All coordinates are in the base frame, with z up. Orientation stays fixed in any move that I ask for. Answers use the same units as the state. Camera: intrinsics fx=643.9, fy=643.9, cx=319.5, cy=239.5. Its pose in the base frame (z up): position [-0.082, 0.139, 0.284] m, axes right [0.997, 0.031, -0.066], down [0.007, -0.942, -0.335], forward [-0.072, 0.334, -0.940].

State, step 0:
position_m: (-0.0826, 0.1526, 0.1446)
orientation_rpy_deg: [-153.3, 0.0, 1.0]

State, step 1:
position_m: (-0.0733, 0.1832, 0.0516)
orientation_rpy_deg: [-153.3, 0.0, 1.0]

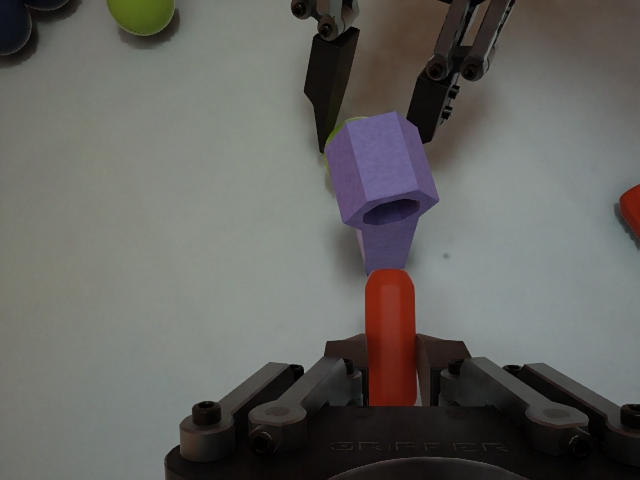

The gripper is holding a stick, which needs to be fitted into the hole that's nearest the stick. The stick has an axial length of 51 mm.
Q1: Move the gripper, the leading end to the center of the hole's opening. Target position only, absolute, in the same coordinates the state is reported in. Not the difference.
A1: (-0.0729, 0.2005, 0.0650)

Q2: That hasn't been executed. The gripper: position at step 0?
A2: (-0.0826, 0.1526, 0.1446)

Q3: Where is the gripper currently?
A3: (-0.0733, 0.1832, 0.0516)
